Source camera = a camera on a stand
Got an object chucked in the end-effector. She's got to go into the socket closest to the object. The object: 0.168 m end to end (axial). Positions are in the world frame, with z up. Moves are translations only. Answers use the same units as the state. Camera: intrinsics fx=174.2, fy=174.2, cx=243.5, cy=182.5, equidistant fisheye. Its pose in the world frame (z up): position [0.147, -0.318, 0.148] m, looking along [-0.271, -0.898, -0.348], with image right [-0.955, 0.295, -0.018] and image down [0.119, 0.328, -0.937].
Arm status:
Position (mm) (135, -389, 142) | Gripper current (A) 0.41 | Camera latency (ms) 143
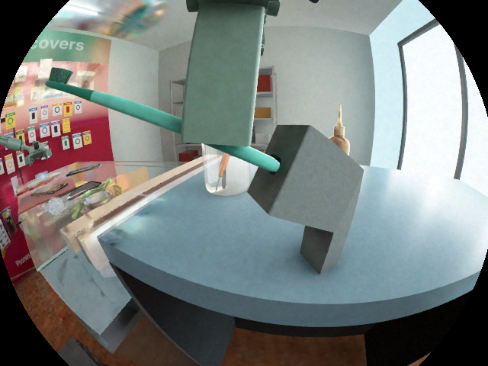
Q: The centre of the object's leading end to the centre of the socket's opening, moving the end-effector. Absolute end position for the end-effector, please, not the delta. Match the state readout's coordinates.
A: (134, -397, 142)

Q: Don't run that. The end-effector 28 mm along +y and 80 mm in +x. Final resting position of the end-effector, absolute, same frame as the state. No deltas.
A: (215, -361, 142)
